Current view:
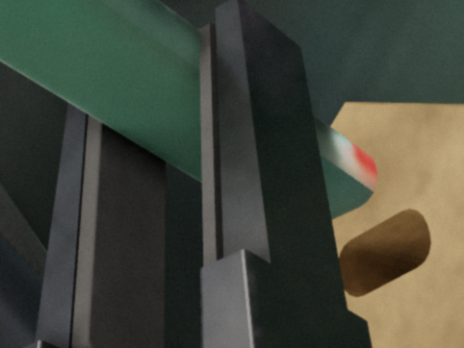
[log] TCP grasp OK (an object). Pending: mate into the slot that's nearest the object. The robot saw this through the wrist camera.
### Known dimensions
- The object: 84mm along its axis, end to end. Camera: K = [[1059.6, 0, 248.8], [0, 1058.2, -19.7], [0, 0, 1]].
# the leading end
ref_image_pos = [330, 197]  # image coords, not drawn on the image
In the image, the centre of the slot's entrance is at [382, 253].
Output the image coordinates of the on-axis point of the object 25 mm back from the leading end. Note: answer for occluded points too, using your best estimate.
[239, 136]

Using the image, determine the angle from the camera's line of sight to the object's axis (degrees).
42.9

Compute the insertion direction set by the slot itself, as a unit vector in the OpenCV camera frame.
[0.72, 0.32, 0.62]

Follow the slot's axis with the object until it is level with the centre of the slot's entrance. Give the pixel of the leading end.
[389, 213]

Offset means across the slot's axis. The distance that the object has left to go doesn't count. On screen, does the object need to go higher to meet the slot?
No

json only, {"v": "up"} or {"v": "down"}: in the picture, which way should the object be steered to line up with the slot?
{"v": "down"}

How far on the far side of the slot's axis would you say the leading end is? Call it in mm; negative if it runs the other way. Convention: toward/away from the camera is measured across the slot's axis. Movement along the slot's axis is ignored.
0.5

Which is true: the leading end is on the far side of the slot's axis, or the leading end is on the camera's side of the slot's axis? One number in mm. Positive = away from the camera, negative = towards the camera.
0.5

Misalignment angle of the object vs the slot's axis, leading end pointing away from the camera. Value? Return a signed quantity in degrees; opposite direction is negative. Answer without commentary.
2.9

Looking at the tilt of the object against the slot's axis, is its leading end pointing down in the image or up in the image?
down

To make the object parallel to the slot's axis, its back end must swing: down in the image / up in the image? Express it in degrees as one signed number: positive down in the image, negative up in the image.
12.1
